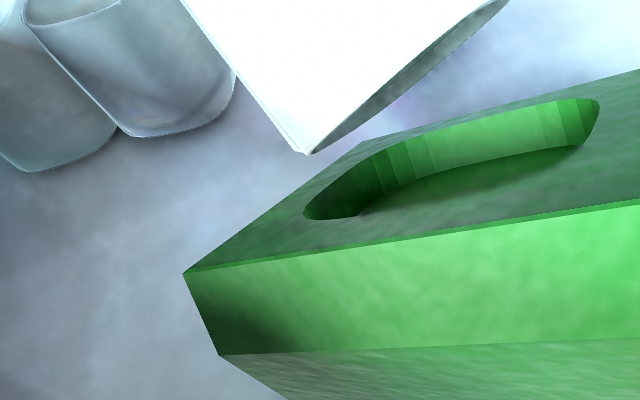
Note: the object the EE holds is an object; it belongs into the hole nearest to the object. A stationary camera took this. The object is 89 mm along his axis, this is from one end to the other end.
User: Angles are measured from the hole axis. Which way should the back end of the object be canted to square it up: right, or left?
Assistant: It should be canted right.
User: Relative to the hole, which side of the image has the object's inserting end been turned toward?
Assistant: Right
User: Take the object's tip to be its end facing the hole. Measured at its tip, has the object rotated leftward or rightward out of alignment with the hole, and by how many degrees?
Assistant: Rightward, 20°
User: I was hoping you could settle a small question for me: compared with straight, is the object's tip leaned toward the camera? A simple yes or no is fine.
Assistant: Yes
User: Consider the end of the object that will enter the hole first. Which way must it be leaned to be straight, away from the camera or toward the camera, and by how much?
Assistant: Away from the camera, 10°
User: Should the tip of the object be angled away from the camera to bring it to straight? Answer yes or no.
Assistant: yes
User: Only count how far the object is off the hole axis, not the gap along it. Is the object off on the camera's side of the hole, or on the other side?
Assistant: the other side
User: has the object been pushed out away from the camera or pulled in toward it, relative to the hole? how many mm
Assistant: pushed out away from the camera, 23.4 mm
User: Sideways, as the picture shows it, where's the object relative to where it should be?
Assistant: Too far left
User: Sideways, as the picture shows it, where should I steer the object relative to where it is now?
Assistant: Further right
